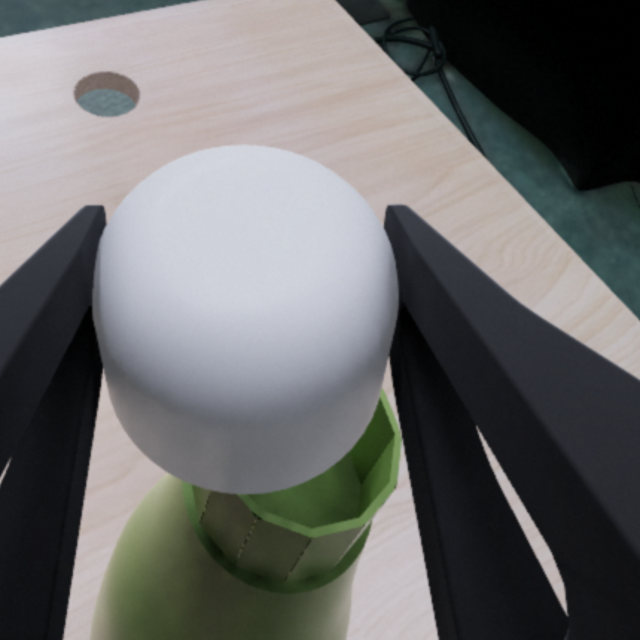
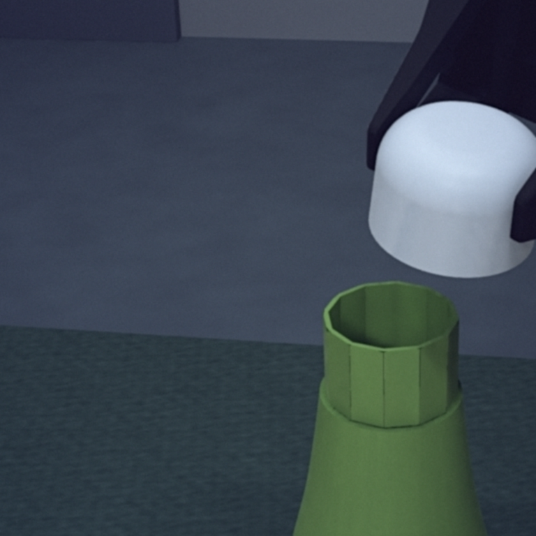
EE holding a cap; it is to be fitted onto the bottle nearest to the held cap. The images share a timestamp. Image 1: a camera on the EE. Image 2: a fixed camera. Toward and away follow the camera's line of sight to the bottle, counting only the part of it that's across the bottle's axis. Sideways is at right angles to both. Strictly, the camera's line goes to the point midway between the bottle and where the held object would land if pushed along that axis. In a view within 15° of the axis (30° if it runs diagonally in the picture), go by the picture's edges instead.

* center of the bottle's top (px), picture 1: (305, 426)
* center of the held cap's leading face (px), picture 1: (243, 349)
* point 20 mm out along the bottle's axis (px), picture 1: (331, 374)
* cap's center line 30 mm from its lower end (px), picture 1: (247, 227)
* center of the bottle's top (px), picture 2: (390, 315)
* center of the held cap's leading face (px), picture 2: (451, 228)
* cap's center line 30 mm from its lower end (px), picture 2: (467, 129)
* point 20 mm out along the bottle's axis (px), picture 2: (390, 251)
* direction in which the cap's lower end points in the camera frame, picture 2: [-0.06, 0.81, 0.59]
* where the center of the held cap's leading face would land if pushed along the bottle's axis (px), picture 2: (449, 328)
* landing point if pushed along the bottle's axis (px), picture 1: (214, 436)
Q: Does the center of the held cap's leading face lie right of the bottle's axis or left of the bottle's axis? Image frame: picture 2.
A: right
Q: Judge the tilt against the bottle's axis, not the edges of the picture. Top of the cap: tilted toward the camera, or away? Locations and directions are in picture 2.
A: Toward
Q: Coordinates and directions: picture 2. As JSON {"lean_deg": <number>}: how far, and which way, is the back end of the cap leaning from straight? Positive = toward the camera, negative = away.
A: {"lean_deg": 6}
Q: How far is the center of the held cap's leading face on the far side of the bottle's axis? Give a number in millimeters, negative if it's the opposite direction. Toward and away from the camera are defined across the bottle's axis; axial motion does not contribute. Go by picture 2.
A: -7
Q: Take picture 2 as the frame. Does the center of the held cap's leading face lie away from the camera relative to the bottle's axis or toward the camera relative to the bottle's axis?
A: toward
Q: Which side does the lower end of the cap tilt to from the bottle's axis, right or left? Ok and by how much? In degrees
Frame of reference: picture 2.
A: left, 7°
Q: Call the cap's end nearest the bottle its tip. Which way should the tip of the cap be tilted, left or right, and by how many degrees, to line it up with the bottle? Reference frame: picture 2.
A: Right, 7 degrees
